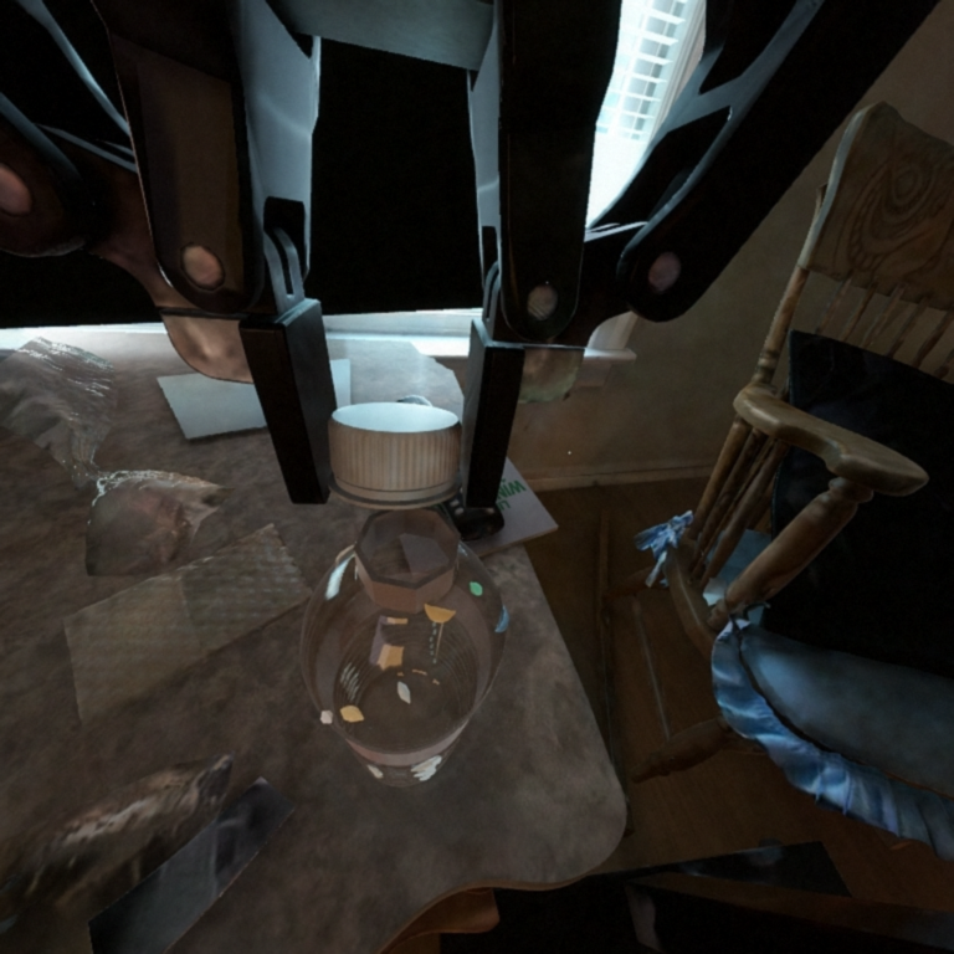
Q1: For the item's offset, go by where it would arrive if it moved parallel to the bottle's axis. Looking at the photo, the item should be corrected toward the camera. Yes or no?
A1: Yes
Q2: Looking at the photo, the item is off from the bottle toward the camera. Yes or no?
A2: No
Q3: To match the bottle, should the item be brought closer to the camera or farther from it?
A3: Closer
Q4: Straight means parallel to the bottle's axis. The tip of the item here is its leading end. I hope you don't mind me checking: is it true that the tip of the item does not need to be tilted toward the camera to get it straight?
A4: Yes
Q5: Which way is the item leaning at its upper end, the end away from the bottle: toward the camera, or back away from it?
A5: Back away from it
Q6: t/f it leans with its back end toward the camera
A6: false
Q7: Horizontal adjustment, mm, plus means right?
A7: 2 mm
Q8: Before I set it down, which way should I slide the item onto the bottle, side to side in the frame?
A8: Right
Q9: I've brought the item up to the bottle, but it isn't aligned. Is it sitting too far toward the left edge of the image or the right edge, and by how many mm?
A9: The left edge, 2 mm
